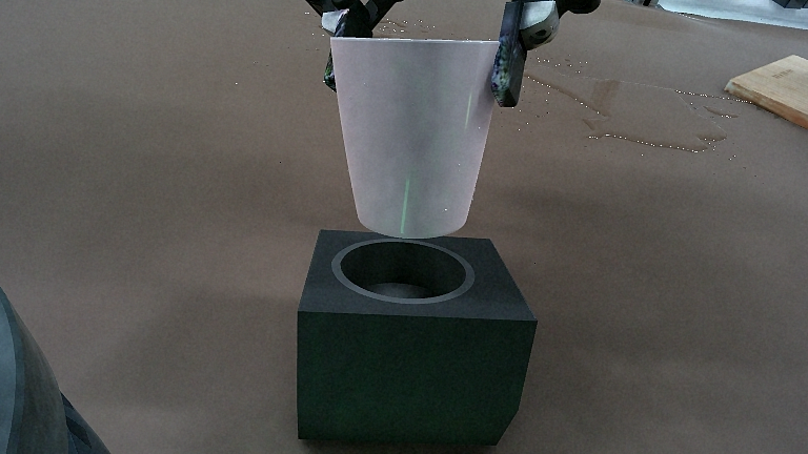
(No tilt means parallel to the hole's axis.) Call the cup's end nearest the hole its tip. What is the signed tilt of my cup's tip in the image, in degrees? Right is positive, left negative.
4°
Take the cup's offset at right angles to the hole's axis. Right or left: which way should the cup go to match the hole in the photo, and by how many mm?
Left, 2.1 mm
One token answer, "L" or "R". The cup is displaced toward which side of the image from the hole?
R
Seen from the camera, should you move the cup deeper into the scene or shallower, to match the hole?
Shallower
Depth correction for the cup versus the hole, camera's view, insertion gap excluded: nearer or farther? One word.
nearer
